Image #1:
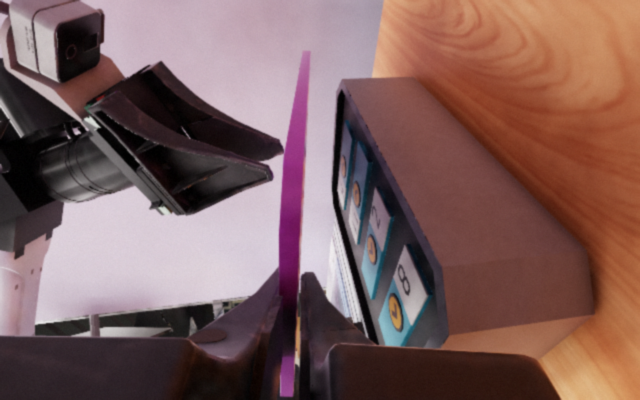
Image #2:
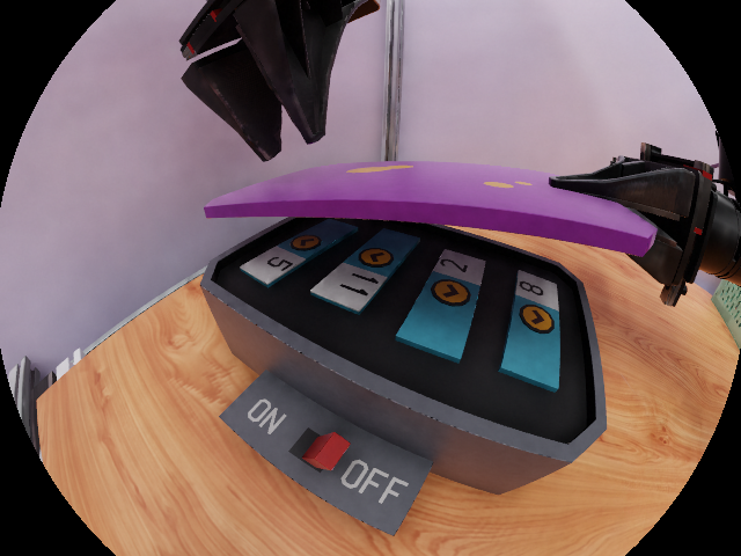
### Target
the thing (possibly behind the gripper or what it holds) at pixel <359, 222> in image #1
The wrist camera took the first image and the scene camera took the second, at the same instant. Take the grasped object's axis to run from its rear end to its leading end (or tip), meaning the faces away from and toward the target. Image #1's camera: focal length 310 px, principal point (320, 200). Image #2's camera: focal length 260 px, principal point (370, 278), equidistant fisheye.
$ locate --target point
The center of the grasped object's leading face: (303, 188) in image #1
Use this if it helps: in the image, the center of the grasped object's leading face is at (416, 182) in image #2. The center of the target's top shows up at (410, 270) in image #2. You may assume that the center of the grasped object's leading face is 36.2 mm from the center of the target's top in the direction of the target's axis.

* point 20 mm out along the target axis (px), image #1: (330, 225)
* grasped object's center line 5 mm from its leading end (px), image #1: (296, 187)
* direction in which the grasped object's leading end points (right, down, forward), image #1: [1.00, 0.05, 0.05]
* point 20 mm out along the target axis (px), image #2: (415, 233)
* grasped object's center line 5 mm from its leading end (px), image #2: (415, 173)
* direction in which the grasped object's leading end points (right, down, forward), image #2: [0.07, 0.86, 0.50]
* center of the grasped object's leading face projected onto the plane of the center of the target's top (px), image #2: (409, 244)
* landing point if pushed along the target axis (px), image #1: (359, 183)
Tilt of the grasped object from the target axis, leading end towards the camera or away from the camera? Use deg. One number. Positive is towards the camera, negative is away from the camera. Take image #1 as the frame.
+4
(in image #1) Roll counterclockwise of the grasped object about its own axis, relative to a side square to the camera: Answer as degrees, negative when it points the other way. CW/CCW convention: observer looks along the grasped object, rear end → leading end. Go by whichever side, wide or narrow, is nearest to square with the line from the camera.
-33
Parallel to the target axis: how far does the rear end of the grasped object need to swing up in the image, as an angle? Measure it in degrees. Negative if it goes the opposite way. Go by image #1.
-8
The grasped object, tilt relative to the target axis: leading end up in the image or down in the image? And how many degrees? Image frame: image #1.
8° down
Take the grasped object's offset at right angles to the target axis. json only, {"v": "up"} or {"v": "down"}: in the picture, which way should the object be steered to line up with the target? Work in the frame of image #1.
{"v": "down"}
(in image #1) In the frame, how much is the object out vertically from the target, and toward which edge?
25.5 mm, toward the top edge
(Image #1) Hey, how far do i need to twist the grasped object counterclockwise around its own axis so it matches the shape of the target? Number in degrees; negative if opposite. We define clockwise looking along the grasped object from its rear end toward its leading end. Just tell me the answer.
-7
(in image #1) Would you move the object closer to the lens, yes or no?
No
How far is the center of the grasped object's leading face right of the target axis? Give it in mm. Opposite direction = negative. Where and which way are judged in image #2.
-2.4
